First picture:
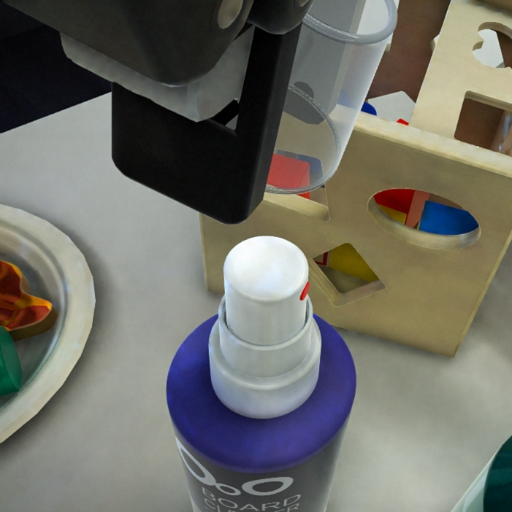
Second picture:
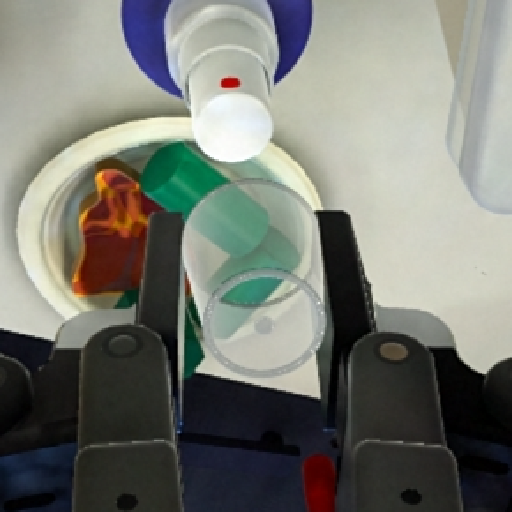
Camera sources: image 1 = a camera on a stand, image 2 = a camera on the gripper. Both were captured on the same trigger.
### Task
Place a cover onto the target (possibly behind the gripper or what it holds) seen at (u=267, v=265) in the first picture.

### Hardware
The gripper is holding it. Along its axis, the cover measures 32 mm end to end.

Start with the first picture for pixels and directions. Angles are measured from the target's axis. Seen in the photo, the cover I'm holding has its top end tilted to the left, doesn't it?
No

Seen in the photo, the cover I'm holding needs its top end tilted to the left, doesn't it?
Yes

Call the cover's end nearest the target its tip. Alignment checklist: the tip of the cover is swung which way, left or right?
left

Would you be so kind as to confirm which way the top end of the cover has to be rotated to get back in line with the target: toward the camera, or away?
Away

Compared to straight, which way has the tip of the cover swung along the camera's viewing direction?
Away from the camera

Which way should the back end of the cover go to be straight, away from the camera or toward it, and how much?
Away from the camera, 6 degrees.
